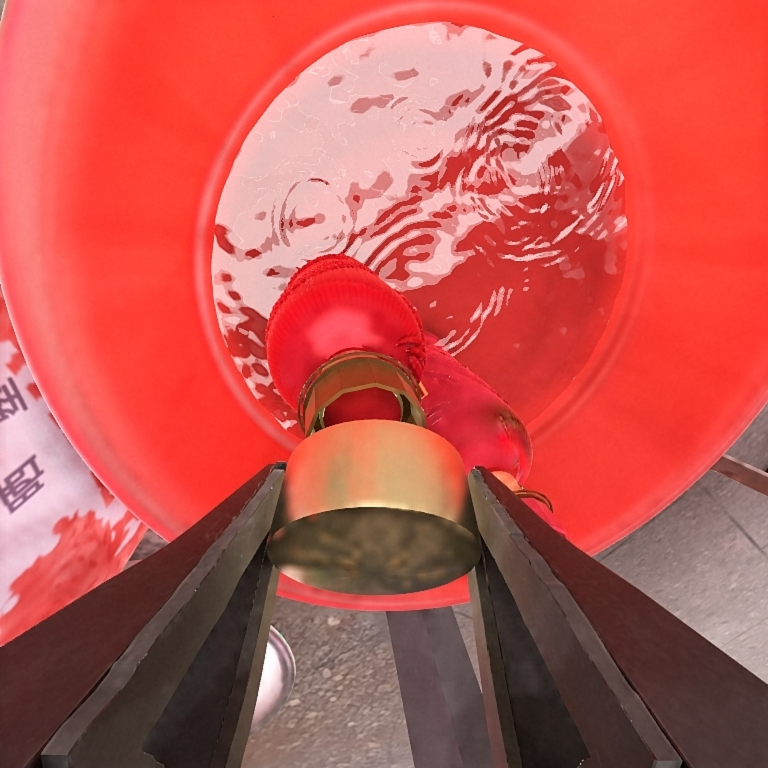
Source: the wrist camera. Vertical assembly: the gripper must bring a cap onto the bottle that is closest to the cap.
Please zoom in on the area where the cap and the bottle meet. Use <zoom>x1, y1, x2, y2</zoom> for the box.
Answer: <zoom>240, 300, 560, 620</zoom>
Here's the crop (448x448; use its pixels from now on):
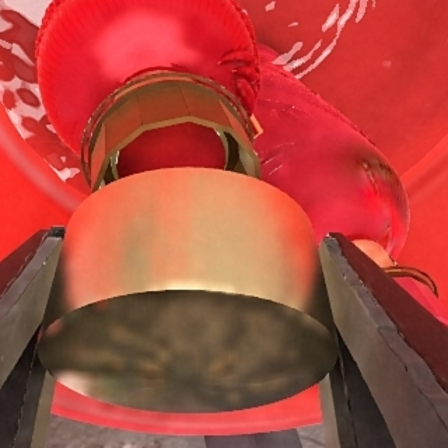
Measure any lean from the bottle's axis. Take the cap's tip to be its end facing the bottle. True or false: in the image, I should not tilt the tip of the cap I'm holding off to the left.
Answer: False
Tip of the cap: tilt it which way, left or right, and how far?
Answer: 12.7° to the left
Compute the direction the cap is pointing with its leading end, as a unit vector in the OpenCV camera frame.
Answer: [0.00, -0.68, 0.73]
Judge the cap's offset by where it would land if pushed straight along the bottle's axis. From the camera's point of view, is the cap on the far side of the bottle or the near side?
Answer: The near side
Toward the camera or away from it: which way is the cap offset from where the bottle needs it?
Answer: Toward
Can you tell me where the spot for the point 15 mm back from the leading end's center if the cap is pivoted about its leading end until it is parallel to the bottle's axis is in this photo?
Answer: (204, 305)
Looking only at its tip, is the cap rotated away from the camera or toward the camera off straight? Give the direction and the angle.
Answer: Toward the camera, 14.8°
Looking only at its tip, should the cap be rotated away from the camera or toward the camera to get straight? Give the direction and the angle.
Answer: Away from the camera, 14.8°
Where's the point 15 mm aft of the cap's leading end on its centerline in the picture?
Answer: (189, 322)
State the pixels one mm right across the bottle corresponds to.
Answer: 4.1
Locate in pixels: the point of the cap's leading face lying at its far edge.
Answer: (211, 304)
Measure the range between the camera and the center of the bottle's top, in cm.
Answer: 12.6 cm
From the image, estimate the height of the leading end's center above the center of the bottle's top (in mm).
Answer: 25.4
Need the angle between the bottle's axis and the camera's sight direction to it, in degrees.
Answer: 35.7
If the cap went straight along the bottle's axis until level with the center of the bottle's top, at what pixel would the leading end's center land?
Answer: (173, 176)
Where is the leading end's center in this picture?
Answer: (190, 246)
